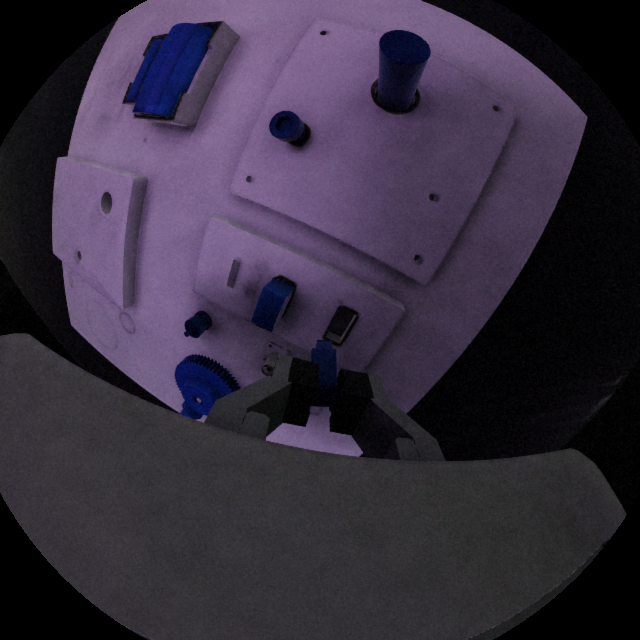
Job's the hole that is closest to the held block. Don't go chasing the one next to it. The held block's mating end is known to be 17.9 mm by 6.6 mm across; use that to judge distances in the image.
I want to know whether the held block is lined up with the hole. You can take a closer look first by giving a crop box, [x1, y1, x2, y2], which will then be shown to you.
[240, 260, 400, 420]
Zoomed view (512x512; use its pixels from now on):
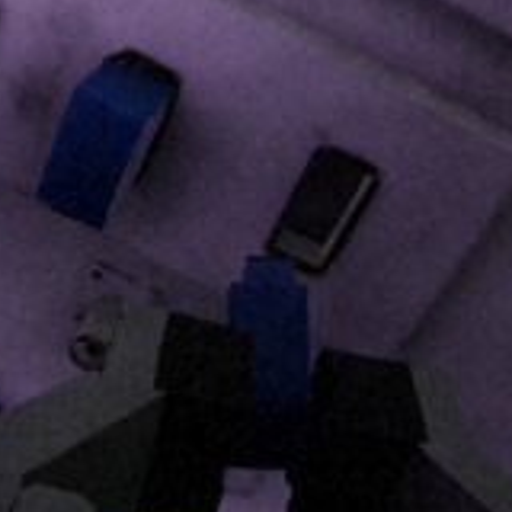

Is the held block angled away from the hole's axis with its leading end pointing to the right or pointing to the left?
Left

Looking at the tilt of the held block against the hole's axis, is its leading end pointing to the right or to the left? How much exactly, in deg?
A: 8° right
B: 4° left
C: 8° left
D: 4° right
C

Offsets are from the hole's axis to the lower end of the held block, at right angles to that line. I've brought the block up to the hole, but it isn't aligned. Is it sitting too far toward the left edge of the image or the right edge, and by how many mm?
The left edge, 4 mm

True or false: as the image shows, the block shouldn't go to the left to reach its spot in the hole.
True

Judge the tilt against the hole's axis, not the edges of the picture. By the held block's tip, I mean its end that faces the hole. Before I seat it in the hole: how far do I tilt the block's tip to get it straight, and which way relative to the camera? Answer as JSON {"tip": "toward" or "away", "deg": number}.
{"tip": "toward", "deg": 6}

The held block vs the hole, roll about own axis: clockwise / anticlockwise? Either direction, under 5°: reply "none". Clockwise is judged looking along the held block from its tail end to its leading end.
Anticlockwise

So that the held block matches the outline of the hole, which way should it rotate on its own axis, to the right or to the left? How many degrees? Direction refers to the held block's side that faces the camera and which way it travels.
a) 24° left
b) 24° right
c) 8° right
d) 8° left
b

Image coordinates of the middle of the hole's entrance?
x=321, y=214

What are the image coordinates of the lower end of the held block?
x=269, y=313

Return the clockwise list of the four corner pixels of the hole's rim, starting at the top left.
x=325, y=152, x=374, y=177, x=318, y=271, x=271, y=248

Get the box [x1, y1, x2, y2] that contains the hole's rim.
[271, 152, 374, 271]

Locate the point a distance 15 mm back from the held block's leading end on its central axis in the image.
x=268, y=378

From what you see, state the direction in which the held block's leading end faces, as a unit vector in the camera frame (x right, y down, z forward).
[0.02, -0.38, 0.92]

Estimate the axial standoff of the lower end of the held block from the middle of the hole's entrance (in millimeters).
30

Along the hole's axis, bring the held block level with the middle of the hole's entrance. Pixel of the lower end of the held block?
x=301, y=210

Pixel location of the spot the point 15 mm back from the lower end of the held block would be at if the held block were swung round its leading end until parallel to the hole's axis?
x=247, y=384
